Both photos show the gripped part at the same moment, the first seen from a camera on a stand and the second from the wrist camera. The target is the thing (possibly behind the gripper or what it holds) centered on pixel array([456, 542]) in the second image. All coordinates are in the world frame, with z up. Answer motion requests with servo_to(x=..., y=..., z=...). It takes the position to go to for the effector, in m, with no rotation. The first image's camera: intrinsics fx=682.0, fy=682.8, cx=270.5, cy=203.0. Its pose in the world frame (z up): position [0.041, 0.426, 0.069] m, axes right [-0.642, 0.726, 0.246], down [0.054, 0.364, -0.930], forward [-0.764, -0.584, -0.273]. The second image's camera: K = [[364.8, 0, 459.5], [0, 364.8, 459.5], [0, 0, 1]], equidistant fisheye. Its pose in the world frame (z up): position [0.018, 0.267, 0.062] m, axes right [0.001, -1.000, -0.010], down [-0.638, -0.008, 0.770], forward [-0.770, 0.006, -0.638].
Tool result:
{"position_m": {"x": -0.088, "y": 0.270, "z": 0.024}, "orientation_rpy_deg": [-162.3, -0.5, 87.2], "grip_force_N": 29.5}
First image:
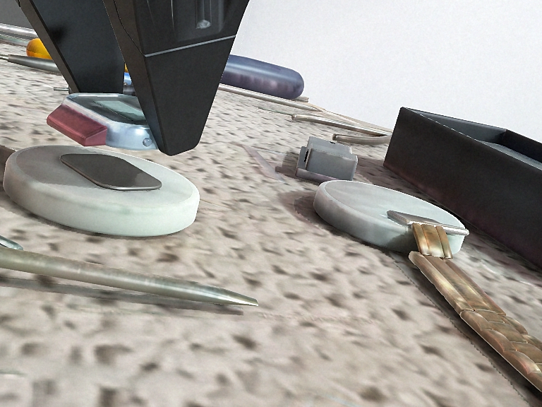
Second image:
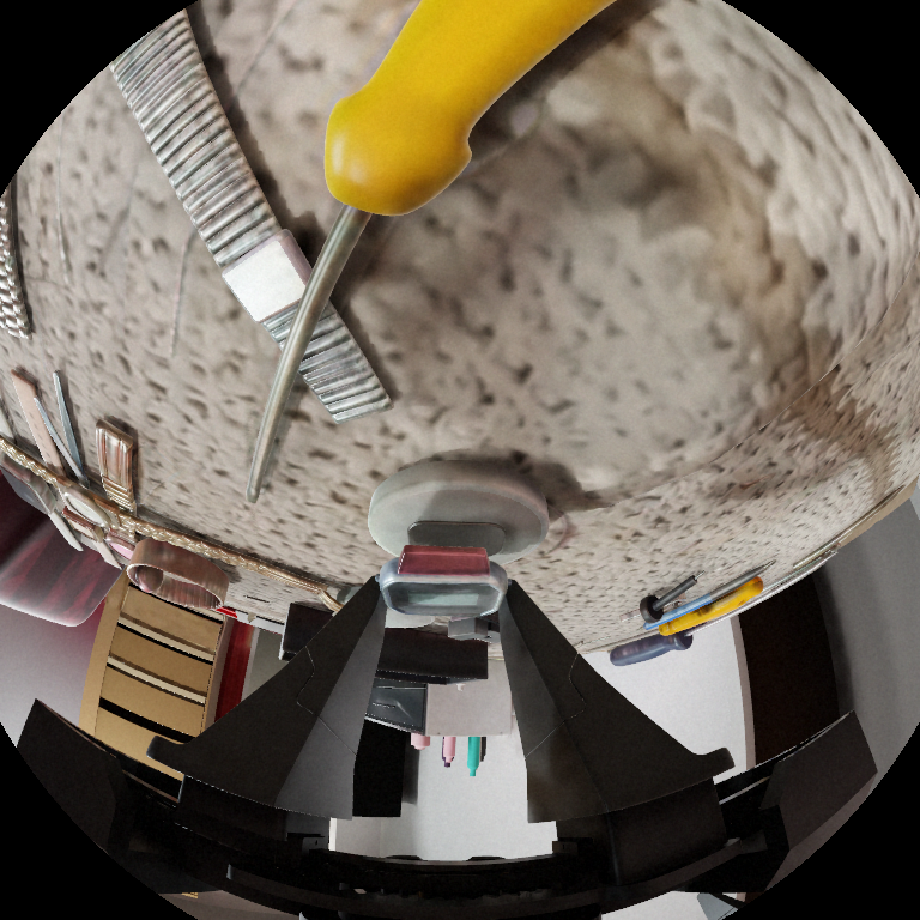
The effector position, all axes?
{"x": -0.088, "y": 0.270, "z": 0.024}
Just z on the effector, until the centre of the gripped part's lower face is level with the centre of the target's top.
servo_to(x=-0.088, y=0.270, z=0.012)
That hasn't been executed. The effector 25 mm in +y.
servo_to(x=-0.088, y=0.295, z=0.024)
